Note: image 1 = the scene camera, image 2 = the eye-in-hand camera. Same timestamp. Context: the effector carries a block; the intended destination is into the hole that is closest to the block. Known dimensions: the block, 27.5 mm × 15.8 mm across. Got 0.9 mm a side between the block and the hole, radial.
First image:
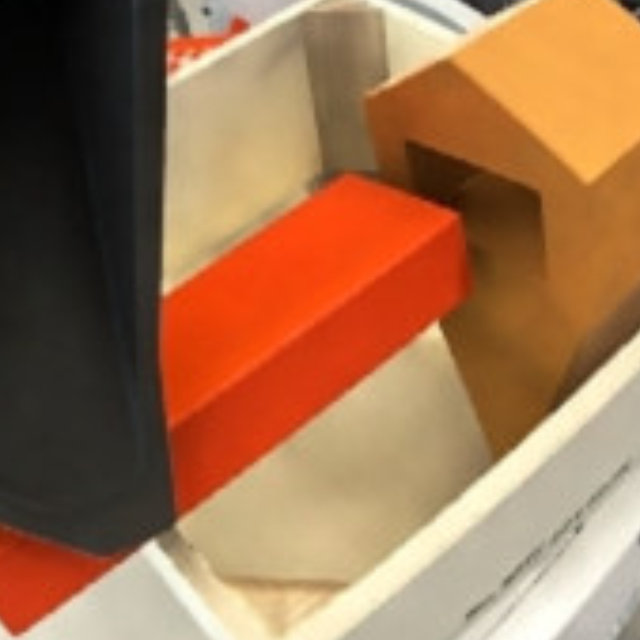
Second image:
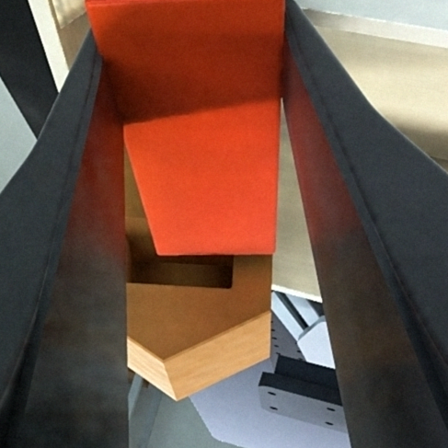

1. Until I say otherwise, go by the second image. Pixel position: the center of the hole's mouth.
x=173, y=251
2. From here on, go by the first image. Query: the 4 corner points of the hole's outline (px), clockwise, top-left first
x=402, y=137, x=540, y=191, x=548, y=282, x=420, y=219
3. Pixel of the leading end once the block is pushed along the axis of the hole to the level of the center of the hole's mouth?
x=434, y=210
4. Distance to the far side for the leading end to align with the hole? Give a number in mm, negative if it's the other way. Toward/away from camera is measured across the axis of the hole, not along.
-10.7
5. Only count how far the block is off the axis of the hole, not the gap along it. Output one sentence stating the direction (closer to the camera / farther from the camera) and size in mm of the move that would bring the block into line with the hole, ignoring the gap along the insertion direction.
Move it 10.7 mm closer to the camera.
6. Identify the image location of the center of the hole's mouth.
x=474, y=207
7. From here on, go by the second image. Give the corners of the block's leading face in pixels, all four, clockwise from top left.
x=158, y=196, x=272, y=193, x=275, y=255, x=156, y=256
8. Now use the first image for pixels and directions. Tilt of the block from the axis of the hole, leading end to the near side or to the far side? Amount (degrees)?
1° to the far side
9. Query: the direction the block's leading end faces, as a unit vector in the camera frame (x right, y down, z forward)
[0.80, -0.56, 0.21]
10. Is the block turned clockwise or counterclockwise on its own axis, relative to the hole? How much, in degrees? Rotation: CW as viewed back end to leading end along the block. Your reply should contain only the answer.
4° counterclockwise
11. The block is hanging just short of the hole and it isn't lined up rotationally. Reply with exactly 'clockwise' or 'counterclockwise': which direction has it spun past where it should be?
counterclockwise
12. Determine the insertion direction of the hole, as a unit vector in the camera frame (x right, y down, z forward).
[0.79, -0.58, 0.20]
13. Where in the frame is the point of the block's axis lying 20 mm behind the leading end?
x=324, y=290
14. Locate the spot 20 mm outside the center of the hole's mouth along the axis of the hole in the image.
x=389, y=272
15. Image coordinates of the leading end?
x=410, y=228
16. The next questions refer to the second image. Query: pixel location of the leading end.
x=215, y=224
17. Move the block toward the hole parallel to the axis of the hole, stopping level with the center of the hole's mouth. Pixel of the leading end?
x=216, y=235
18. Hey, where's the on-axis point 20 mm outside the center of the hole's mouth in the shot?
x=165, y=215
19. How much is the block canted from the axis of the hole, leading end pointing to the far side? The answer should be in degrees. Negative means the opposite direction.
1
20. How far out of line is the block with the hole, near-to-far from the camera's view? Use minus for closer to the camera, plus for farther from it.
+2.4 mm
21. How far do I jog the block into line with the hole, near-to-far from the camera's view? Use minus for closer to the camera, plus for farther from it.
-2.4 mm
